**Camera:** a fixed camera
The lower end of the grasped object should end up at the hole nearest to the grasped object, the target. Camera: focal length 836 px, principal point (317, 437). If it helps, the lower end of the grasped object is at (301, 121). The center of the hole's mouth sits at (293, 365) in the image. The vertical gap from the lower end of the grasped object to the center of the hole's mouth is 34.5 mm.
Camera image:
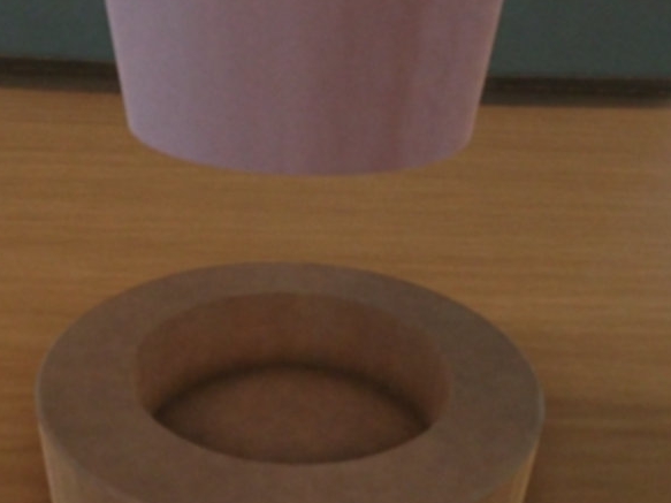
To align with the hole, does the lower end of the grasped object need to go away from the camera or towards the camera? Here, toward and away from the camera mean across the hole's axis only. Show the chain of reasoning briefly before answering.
Leading end at (301, 121), hole at (293, 365)
Gap along the axis ≈ 34.5 mm
Pushed straight in, it lands at (292, 350)
Its miss has a component of 14.8 px away from the camera
Scale that way ≈ 3.39 px/mm
Offset = 14.8 / 3.39 = 4.4 mm
Answer: Towards
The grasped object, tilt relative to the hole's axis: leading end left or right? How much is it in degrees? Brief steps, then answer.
Leading end at (301, 121)
10 mm back along its center line: (303, 37)
If it were straight, that would be at (304, 37)
The difference has a component of 1.1 px left
At about 8.11 px/mm, that's 1.1 / 8.11 = 0.1 mm
Its tail end leans asin(0.1 / 10) = 1° that way, so its leading end points right
Answer: 1° right
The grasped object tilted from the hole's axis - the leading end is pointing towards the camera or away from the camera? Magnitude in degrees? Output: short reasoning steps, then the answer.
If it were straight, the grasped object would be seen about 74° from end-on
It's seen about 76° from end-on
Its tail end leans 76 - 74 = 2° away from the camera, so its leading end points towards the camera
Answer: 2° towards
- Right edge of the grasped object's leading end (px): (470, 127)
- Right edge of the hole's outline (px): (452, 371)
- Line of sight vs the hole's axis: 58°
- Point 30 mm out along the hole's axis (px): (301, 166)
